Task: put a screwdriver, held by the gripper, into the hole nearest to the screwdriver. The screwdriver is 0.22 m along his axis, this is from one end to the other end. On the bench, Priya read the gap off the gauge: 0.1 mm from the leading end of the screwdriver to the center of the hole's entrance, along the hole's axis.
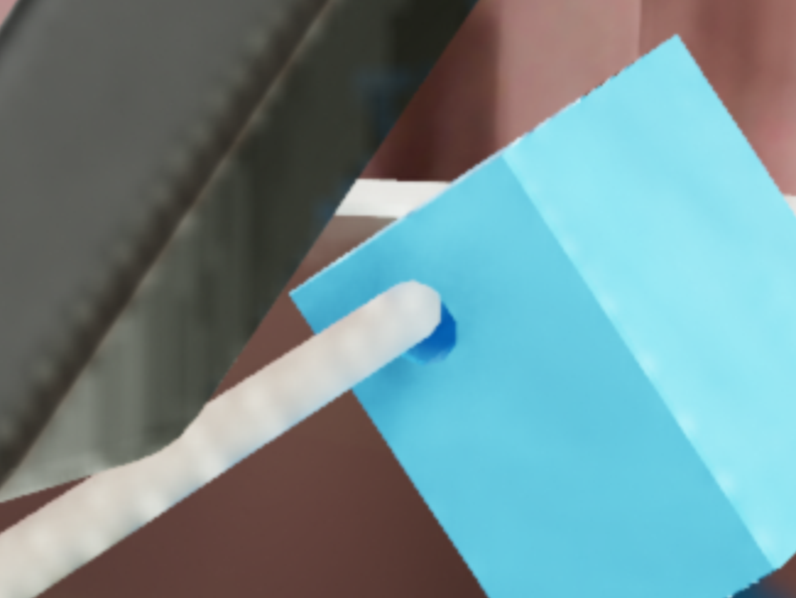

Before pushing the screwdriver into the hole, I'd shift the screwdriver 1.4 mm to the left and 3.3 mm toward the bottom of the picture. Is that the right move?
Yes. It's already straight, so go ahead.
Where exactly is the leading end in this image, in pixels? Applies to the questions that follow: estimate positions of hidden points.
x=439, y=293
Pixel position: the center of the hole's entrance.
x=423, y=330
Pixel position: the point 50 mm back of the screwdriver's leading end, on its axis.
x=201, y=446
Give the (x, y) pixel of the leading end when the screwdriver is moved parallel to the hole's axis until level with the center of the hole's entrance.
x=439, y=292
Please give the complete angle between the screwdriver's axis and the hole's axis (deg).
1 degree
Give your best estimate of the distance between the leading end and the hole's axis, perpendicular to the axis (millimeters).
3.6 mm
